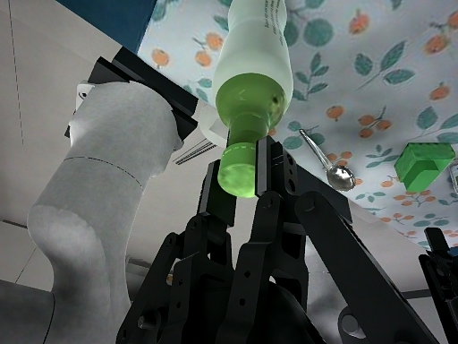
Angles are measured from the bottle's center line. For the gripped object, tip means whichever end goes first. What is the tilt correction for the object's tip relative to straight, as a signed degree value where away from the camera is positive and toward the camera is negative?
-3°
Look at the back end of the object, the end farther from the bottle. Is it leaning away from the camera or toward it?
Toward it
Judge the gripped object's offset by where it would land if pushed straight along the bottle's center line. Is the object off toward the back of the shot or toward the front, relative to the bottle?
Toward the front
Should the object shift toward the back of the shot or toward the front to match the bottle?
Toward the back
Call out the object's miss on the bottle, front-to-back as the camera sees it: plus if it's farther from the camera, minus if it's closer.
-2.0 mm
